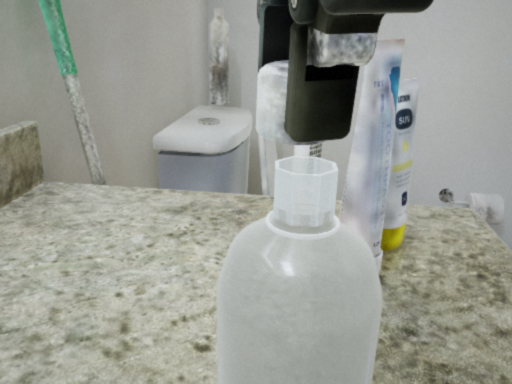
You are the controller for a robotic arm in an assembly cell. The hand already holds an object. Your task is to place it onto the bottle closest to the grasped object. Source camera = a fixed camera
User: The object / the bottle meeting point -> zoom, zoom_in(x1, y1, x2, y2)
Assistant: zoom_in(250, 50, 400, 200)
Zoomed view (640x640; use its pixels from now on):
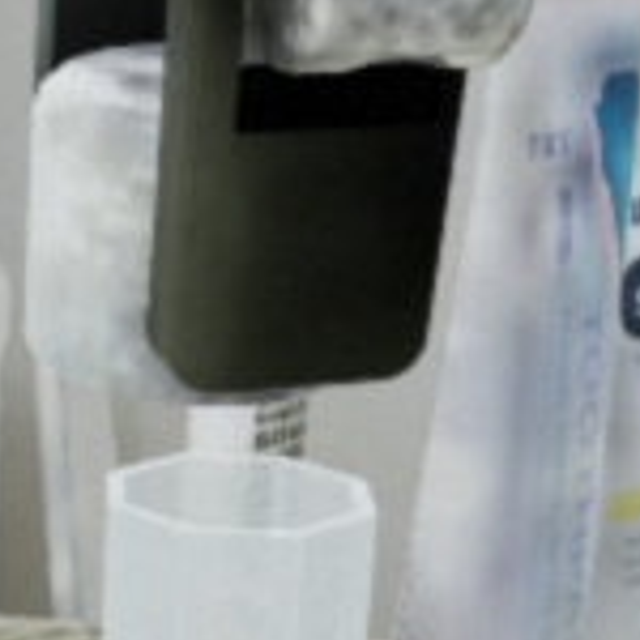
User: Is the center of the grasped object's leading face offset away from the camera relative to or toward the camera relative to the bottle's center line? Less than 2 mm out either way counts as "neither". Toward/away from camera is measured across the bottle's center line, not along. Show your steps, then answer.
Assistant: Bottom at (190, 337), bottle at (239, 490)
Gap along the axis ≈ 10.1 mm
Pushed straight on, it lands at (183, 449)
Its miss has a component of 37.3 px away from the camera
Scale that way ≈ 3.26 px/mm
Offset = 37.3 / 3.26 = 11.4 mm
Answer: Away
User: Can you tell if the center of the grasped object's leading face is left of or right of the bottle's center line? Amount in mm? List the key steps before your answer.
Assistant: Bottom at (190, 337), bottle at (239, 490)
Gap along the axis ≈ 10.1 mm
Pushed straight on, it lands at (183, 449)
Its miss has a component of 58.1 px left
Scale that way ≈ 11.77 px/mm
Offset = 58.1 / 11.77 = 4.9 mm
Answer: Left, 4.9 mm
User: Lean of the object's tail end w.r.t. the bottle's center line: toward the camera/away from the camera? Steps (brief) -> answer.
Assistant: If it were straight, the object would be seen about 78° from end-on
It's seen about 68° from end-on
Its tail end leans 78 - 68 = 10° toward the camera, so its bottom points away from the camera
Answer: Toward
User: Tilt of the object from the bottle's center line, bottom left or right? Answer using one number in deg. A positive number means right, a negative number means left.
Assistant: -1
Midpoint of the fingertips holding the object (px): (217, 300)
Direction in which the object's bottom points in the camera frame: [-0.04, 0.86, 0.50]
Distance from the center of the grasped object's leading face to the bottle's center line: 12.5 mm
